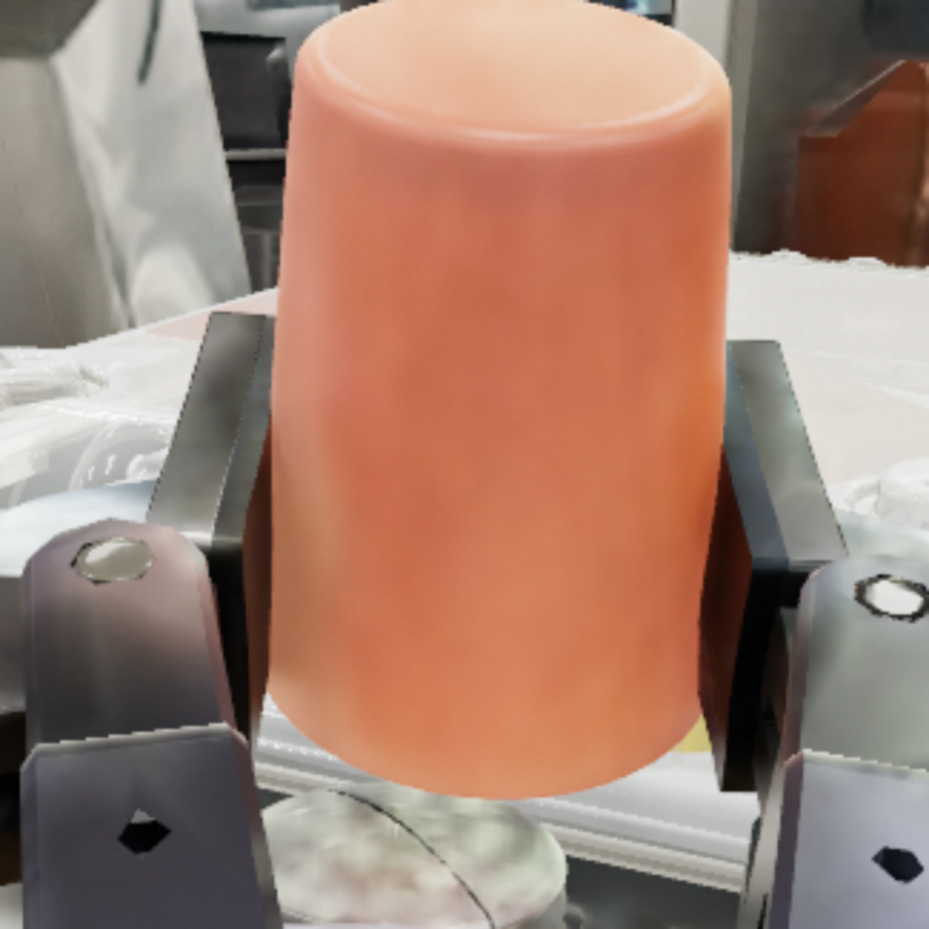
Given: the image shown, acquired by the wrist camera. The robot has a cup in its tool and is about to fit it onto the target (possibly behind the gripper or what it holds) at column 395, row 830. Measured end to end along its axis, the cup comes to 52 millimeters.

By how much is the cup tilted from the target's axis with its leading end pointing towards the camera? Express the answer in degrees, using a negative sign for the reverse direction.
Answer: -17.0
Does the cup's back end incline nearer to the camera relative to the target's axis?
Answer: Yes
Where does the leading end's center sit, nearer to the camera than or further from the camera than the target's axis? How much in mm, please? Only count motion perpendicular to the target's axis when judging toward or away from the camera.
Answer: 5.1 mm further
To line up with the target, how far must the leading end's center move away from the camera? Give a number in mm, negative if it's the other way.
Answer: -5.1
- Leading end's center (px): (484, 647)
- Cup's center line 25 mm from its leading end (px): (496, 399)
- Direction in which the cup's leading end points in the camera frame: [-0.04, 0.78, 0.62]
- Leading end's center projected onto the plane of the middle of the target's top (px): (477, 807)
